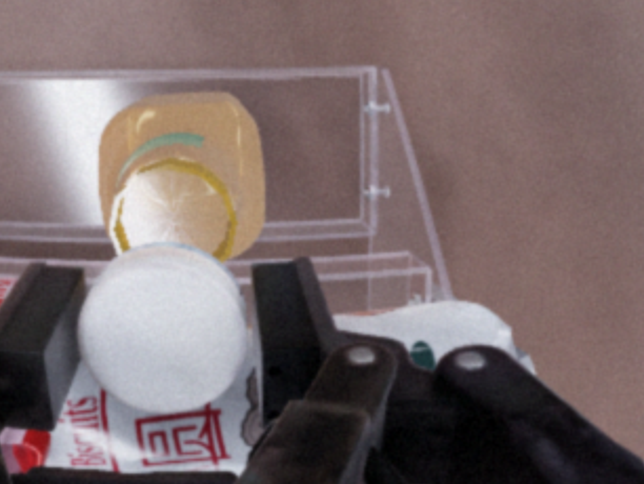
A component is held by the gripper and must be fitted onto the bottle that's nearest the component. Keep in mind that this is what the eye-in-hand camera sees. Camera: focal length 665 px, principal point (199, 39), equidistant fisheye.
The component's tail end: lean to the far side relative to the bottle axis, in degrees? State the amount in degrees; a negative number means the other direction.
-1
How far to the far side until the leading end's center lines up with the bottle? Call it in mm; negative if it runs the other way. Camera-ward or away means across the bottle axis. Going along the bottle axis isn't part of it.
-20
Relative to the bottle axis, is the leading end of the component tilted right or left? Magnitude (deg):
1 degree right
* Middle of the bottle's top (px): (172, 227)
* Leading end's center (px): (166, 316)
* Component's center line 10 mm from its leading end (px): (163, 331)
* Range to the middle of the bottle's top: 17.4 cm
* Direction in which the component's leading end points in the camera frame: [0.02, 0.06, 1.00]
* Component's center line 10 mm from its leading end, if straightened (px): (164, 331)
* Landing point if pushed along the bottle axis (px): (169, 299)
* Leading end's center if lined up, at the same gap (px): (170, 239)
